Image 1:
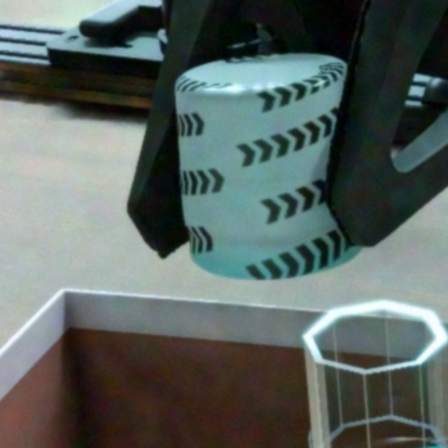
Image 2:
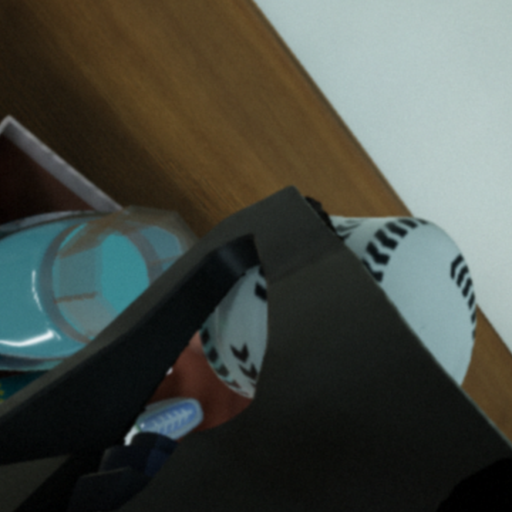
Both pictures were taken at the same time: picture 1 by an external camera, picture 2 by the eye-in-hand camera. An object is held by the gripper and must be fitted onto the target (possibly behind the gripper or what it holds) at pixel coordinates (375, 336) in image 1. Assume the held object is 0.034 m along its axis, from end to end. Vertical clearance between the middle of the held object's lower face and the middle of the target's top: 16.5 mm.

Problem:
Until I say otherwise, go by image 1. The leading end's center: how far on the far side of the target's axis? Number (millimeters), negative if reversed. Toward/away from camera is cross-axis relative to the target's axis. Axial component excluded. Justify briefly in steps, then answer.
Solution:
Image 1: leading end at (279, 252), target at (375, 336)
Image 2: leading end at (271, 310), target at (154, 272)
Let g be the gap along the axis, d the offset away from image 1's camera, and s the offset to the right in image 1
s ≈ -16.2 mm
In image 1 it looks 16.5 mm out along the axis: 0.87 g + 0.49 d + 0.02 s = 16.5
In image 2 it looks 11.1 mm across the axis (down is positive): 0.91 d - 0.42 s = 11.1
Solving: g = 16.7 mm, d = 4.7 mm
Answer: 4.7
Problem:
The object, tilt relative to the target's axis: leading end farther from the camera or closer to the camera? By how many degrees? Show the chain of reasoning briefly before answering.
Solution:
If it were straight, the object would be seen about 64° from end-on
It's seen about 72° from end-on
Its tail end leans 72 - 64 = 8° farther from the camera, so its leading end points closer to the camera
Answer: 8° closer
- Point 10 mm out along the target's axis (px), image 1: (372, 288)
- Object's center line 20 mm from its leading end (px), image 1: (269, 145)
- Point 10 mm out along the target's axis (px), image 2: (180, 266)
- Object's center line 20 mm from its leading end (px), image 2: (351, 320)
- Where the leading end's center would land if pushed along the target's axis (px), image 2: (219, 314)
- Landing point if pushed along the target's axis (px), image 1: (287, 331)
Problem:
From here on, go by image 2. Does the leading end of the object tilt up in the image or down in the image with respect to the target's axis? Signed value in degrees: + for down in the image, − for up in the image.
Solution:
-8
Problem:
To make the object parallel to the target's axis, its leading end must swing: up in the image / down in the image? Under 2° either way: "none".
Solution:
Down
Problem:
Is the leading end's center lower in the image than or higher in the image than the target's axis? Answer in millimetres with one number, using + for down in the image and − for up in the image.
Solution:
9.9
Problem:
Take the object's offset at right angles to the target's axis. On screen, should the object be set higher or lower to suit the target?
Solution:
higher
